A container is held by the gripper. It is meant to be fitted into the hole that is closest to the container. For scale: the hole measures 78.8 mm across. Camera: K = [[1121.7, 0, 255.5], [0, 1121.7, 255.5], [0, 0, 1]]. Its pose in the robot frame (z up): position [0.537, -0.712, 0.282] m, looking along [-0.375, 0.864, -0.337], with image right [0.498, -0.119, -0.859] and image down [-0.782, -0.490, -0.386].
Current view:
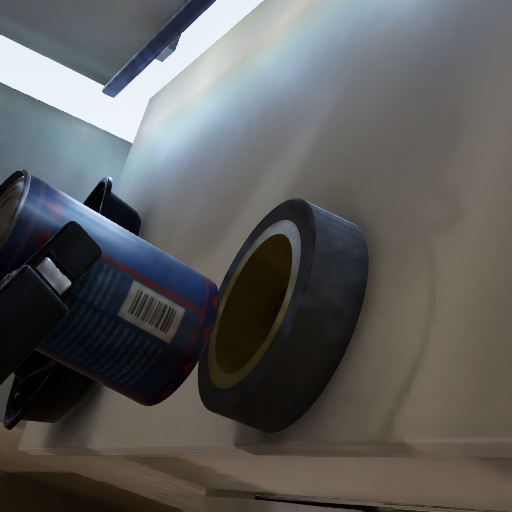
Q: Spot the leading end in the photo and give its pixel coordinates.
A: (177, 342)
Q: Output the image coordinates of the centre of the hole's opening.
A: (252, 303)
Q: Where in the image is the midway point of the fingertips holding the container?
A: (63, 247)
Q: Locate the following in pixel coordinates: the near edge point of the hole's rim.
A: (279, 311)
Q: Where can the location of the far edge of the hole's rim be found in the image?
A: (228, 295)
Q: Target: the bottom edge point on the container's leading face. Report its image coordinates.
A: (142, 404)
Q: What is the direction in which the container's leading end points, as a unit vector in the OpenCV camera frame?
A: [0.78, 0.48, 0.41]
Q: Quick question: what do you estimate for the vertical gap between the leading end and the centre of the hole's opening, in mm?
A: 28.3 mm
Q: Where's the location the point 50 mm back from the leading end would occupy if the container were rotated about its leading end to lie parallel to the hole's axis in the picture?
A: (89, 306)
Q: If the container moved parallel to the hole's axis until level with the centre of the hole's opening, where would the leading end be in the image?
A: (224, 361)
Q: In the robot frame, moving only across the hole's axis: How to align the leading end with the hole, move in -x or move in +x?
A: +x
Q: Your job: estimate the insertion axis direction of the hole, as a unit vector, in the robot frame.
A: [0.00, 0.00, -1.00]
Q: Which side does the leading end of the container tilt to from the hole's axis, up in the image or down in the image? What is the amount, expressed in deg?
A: down, 6°
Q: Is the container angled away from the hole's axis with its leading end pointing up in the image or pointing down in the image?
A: down
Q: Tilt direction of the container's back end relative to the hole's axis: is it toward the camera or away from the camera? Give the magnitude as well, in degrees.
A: toward, 5°
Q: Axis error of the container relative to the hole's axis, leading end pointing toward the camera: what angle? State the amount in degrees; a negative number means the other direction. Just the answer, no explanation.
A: -5
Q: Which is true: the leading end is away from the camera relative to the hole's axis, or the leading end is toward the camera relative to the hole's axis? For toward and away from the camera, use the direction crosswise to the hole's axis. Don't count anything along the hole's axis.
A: away
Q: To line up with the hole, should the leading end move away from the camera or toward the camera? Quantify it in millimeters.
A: toward, 4.0 mm
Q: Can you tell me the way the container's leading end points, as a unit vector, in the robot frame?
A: [-0.14, 0.02, -0.99]
